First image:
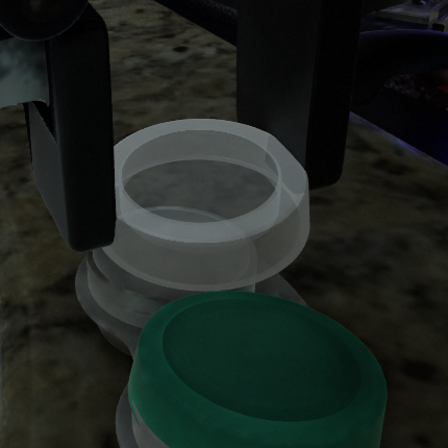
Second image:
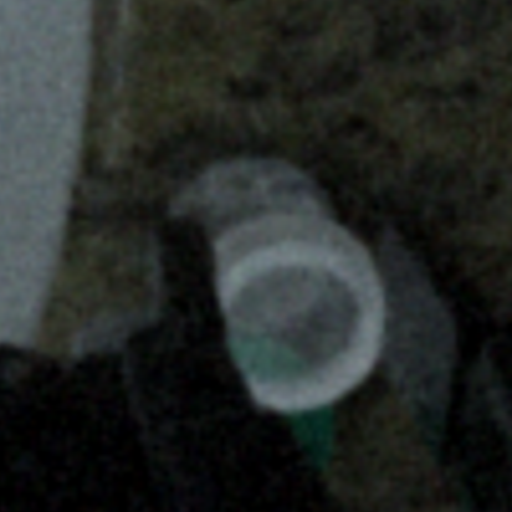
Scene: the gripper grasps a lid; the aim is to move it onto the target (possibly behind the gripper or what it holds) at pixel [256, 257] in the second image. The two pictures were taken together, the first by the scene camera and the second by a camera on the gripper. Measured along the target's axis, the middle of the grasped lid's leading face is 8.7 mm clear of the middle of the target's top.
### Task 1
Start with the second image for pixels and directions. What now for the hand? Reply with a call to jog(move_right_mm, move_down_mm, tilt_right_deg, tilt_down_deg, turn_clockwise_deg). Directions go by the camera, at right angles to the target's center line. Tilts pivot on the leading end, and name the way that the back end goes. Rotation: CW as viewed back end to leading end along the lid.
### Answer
jog(-2.5, -4.8, 4, -6, 0)
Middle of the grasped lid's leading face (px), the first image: (197, 218)
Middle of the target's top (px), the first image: (169, 249)
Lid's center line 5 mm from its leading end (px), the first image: (197, 193)
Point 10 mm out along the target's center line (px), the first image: (169, 198)
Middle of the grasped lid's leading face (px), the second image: (282, 303)
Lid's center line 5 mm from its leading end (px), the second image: (288, 318)
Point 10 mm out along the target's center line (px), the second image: (270, 278)
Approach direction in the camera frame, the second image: [-0.13, -0.24, 0.96]
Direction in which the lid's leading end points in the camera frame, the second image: [-0.06, -0.35, 0.94]
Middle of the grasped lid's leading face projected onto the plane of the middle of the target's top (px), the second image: (270, 284)
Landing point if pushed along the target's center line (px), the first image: (196, 263)
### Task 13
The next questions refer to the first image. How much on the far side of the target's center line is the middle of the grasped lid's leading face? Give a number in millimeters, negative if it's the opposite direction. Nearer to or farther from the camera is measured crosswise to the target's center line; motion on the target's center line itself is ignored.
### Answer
-3
